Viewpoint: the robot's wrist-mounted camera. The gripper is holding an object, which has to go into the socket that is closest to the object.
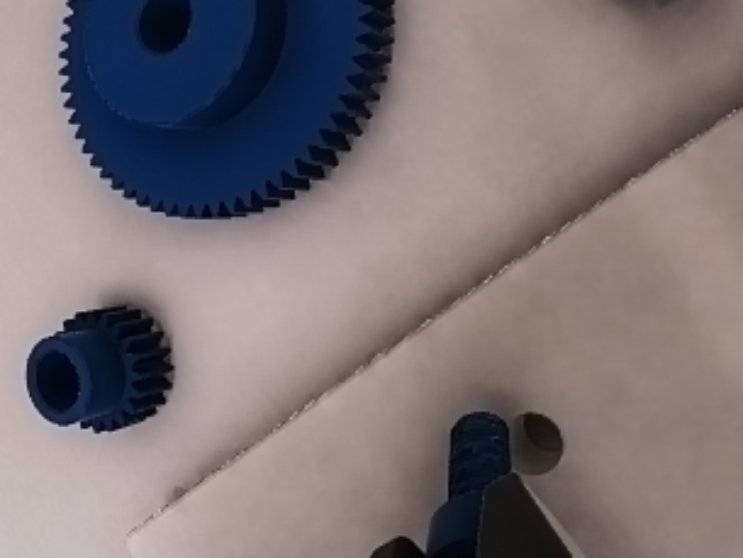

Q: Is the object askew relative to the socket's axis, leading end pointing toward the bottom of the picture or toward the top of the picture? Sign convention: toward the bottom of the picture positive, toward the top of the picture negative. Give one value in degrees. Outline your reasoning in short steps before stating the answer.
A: Leading end at [479, 434]
10 mm back along its center line: [480, 479]
If it were straight, that would be at [458, 451]
The difference has a component of 29.0 px toward the bottom of the picture
At about 7.4 px/mm, that's 29.0 / 7.4 = 3.9 mm
Its tail end leans asin(3.9 / 10) = 23° that way, so its leading end points toward the top of the picture
=> -23

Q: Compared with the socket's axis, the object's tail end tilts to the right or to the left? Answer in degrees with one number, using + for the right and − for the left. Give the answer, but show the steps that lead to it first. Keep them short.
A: Leading end at [479, 434]
10 mm back along its center line: [480, 479]
If it were straight, that would be at [458, 451]
The difference has a component of 19.4 px to the right
At about 7.36 px/mm, that's 19.4 / 7.36 = 2.6 mm
Its tail end leans asin(2.6 / 10) = 15° that way, so its leading end points to the left
=> 15

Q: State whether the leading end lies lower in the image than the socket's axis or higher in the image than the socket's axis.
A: Higher

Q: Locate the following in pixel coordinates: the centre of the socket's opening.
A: [531, 444]

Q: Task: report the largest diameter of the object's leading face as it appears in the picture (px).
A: 59 px

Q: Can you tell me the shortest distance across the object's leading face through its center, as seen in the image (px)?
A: 47 px

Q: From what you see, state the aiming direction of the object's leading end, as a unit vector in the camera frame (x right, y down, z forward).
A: [0.00, -0.52, 0.86]

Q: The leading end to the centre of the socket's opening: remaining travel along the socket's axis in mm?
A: 3.5 mm

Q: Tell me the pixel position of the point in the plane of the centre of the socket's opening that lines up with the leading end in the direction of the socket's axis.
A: [486, 428]
